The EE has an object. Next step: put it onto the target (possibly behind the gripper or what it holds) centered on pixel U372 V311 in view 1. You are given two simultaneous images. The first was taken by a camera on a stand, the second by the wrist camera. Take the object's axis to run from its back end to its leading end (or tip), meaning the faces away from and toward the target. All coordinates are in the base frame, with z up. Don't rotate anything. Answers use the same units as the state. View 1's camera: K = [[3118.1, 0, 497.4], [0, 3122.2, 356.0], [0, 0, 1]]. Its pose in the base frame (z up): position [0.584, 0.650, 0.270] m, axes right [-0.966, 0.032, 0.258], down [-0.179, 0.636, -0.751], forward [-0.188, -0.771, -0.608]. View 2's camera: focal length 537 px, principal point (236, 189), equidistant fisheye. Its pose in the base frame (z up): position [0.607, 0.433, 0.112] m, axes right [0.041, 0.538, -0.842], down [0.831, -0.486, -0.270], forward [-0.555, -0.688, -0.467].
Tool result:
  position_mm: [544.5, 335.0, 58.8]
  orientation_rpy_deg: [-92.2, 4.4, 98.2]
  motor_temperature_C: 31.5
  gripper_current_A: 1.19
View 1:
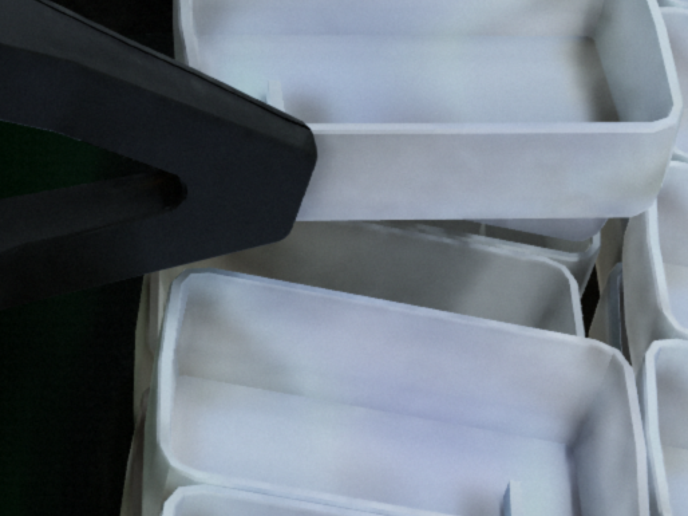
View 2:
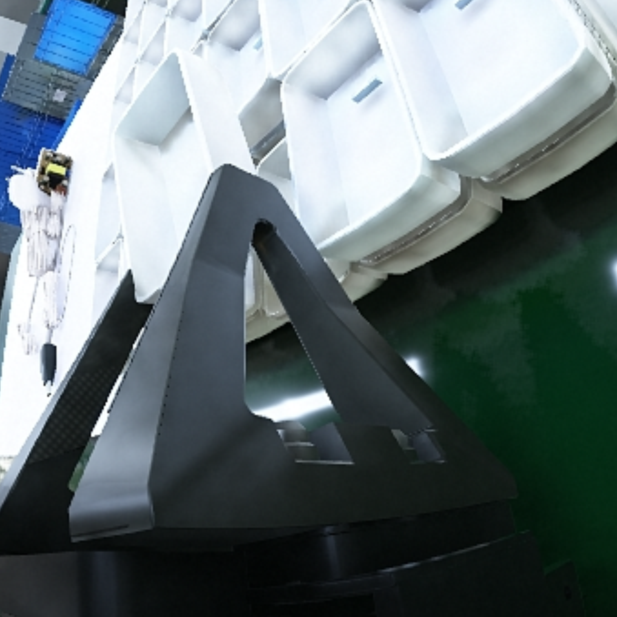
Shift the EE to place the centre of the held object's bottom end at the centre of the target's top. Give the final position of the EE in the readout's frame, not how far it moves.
[541.9, 331.2, 27.2]
